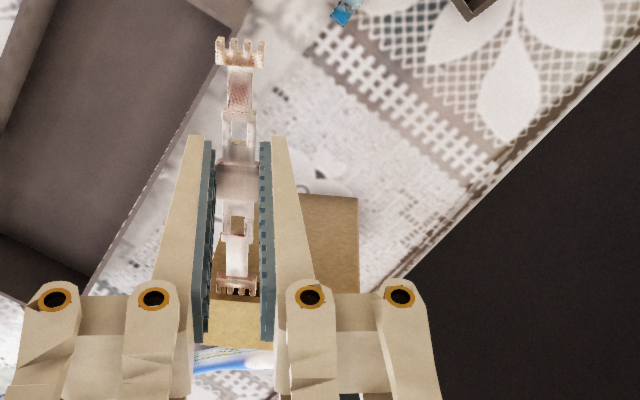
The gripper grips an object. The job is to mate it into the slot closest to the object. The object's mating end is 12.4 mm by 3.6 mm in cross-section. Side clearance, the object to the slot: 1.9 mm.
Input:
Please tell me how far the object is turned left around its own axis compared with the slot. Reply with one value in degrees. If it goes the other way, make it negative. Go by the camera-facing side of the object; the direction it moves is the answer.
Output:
0
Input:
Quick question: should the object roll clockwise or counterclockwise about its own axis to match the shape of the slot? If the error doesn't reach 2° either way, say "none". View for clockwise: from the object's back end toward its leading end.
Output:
none
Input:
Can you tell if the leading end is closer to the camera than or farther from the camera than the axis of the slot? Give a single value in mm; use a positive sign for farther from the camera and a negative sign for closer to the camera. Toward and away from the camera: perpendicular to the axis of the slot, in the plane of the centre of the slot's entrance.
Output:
-2.4
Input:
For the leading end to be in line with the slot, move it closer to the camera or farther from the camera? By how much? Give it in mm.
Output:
Farther, 2.4 mm
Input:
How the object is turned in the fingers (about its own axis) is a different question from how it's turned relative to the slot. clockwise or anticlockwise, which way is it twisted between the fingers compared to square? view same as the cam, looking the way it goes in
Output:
clockwise
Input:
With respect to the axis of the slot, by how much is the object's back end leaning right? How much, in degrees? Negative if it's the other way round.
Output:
0
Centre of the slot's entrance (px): [249, 288]
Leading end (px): [236, 291]
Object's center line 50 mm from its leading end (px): [238, 152]
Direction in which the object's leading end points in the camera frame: [-0.08, 0.86, 0.51]
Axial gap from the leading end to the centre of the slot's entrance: 0.6 mm
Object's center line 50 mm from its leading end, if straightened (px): [237, 151]
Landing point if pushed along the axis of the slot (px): [236, 293]
